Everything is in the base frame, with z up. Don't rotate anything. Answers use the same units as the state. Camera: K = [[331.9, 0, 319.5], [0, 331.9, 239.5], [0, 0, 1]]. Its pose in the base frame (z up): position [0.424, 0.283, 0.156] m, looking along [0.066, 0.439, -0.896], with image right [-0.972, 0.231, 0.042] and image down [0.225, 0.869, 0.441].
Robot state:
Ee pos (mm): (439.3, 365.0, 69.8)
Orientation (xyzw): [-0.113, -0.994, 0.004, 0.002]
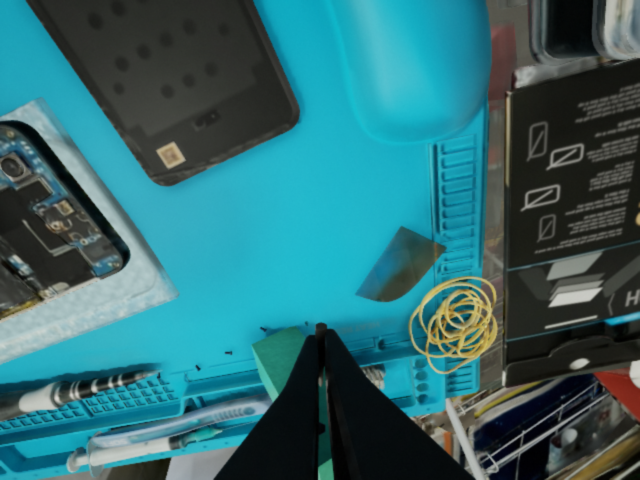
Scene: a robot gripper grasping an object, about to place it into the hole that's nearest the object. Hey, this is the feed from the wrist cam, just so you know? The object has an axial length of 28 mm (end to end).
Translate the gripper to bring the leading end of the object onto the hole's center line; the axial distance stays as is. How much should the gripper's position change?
(4.0, -0.5, -6.4)

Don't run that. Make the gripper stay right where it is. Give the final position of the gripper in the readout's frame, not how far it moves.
(439.3, 365.0, 69.8)
